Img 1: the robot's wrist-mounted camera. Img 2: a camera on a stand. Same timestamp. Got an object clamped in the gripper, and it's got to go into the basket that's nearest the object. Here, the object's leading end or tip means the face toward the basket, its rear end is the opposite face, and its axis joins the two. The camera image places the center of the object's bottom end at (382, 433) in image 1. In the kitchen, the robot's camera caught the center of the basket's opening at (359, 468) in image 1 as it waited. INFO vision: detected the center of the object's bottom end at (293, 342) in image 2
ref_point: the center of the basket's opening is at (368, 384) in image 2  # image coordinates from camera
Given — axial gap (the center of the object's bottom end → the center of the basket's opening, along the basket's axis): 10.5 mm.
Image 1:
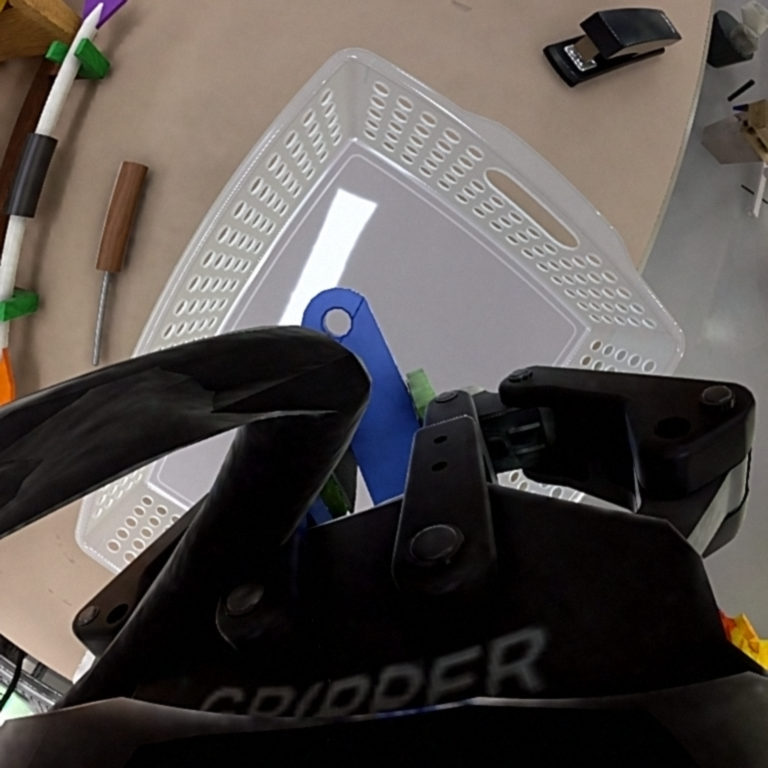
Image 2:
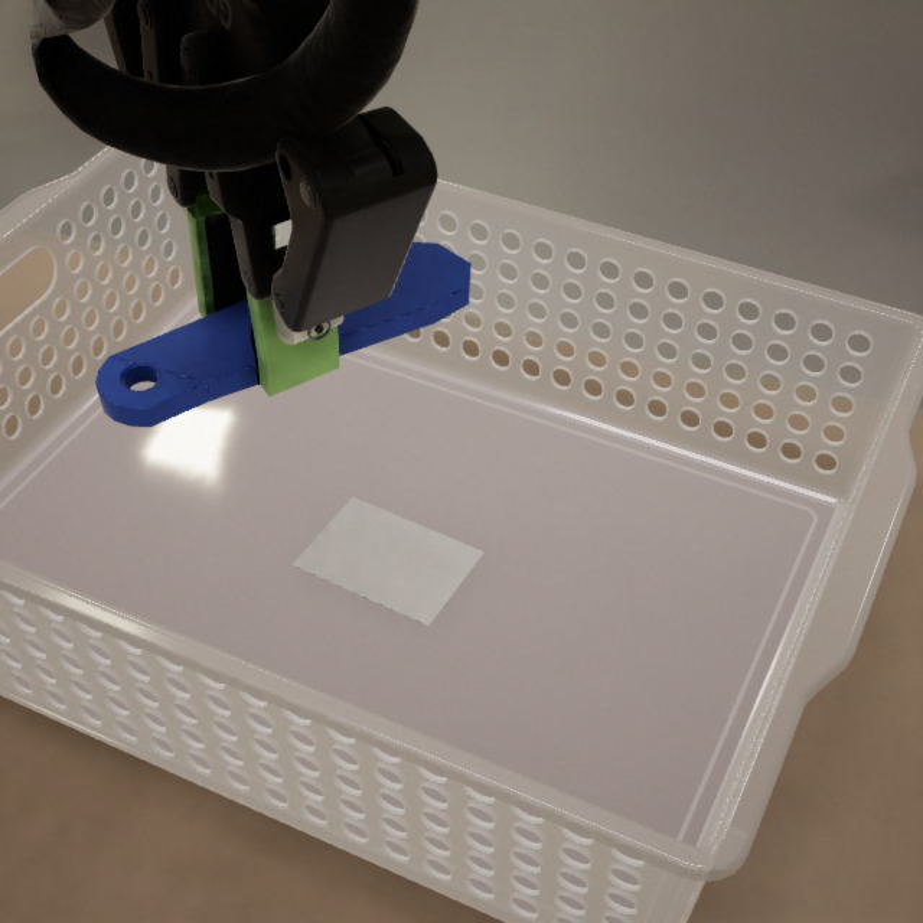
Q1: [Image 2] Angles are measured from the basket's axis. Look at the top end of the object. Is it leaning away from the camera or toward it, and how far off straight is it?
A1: Toward the camera, 5 degrees
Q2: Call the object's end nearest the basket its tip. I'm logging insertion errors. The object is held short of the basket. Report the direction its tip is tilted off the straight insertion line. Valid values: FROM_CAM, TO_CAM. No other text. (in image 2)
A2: FROM_CAM
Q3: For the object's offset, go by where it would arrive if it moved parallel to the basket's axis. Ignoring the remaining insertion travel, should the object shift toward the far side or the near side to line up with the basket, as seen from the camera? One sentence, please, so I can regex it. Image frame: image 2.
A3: It should shift toward the near side.
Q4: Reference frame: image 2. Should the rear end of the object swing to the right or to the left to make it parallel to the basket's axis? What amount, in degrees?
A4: Right, 1°
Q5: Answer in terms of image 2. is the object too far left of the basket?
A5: yes
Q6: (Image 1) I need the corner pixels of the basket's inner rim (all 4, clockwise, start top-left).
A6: (350, 55), (680, 345), (372, 685), (80, 543)
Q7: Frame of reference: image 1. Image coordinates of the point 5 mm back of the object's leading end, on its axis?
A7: (382, 438)
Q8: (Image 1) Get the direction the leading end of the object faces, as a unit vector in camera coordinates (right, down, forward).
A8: [0.00, -0.24, 0.97]
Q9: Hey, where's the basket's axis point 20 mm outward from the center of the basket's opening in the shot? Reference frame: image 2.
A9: (366, 328)
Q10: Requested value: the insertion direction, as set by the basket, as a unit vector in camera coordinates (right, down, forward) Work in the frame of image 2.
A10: [-0.02, 0.73, 0.68]
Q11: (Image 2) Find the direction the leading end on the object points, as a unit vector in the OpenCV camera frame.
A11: [-0.01, 0.67, 0.74]
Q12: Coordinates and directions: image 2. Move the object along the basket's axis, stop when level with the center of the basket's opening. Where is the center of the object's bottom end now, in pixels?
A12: (296, 370)
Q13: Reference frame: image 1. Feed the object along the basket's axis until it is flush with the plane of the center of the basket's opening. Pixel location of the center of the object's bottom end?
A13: (380, 423)
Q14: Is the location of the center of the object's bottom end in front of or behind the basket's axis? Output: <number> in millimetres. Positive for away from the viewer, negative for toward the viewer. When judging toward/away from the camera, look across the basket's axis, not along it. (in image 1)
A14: -19.1
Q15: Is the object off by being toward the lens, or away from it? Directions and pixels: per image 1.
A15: Toward the lens, 19.1 mm.
